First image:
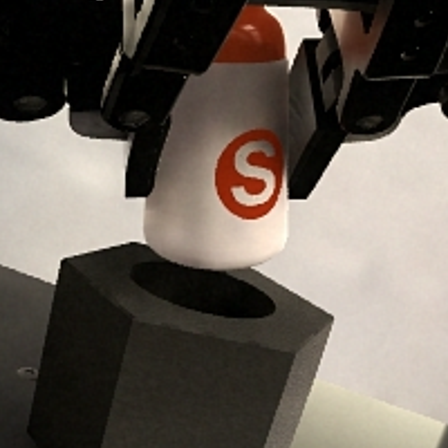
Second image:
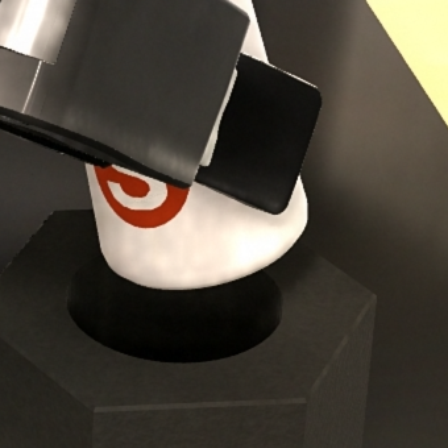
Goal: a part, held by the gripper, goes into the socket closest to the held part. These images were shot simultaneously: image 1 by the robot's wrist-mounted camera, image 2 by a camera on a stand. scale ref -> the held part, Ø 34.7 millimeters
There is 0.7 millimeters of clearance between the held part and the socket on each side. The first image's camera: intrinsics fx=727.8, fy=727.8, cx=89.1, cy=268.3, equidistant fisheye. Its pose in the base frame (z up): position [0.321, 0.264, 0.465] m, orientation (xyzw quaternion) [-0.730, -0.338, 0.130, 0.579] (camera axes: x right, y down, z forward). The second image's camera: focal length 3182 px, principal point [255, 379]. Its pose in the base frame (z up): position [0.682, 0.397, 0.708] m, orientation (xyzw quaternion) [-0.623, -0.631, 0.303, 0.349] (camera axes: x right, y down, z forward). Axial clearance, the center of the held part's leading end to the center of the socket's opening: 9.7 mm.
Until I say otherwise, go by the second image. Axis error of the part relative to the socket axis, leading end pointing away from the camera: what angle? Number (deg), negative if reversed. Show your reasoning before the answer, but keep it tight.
Leading end at [208, 243]
10 mm back along its center line: [196, 190]
If it were straight, that would be at [211, 192]
The difference has a component of 2.3 px farther from the camera
At about 3.22 px/mm, that's 2.3 / 3.22 = 0.7 mm
Its upper end leans asin(0.7 / 10) = 4° that way, so its leading end points closer to the camera
Answer: -4
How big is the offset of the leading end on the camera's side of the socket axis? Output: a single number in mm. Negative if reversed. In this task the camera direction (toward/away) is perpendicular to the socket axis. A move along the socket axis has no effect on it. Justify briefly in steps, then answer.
The second image: leading end at [208, 243], socket at [174, 300]
The first image: leading end at [214, 244], socket at [202, 287]
Let g be the gap along the axis, d the offset away from the second image's camera, and s the offset to the right in the second image
s ≈ 5.0 mm
In the second image it looks 9.6 mm out along the axis: 0.83 g + 0.55 d = 9.6
In the first image it looks 0.0 mm across the axis (right is positive): -0.86 d + 0.5 s = 0.0
Solving: g = 9.6 mm, d = 2.9 mm
Answer: -2.9
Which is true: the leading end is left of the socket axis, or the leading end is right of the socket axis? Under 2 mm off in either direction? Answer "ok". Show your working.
Leading end at [208, 243], socket at [174, 300]
Gap along the axis ≈ 9.7 mm
Pushed straight in, it lands at [205, 292]
Its miss has a component of 29.8 px right
Scale that way ≈ 6.02 px/mm
Offset = 29.8 / 6.02 = 5.0 mm
Answer: right
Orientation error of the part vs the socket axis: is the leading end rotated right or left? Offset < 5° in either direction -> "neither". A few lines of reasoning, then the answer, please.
Leading end at [208, 243]
10 mm back along its center line: [196, 190]
If it were straight, that would be at [211, 192]
The difference has a component of 15.7 px left
At about 6.14 px/mm, that's 15.7 / 6.14 = 2.6 mm
Its upper end leans asin(2.6 / 10) = 15° that way, so its leading end points right
Answer: right
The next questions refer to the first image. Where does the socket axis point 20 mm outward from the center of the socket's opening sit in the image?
[223, 207]
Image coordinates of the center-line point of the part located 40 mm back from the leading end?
[219, 80]
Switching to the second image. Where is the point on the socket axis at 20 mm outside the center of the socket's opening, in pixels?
[180, 197]
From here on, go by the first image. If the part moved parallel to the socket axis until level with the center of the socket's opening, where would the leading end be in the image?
[204, 281]
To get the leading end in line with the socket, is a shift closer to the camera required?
yes
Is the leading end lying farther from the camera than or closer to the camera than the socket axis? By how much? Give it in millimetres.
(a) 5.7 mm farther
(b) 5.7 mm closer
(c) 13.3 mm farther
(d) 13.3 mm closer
a
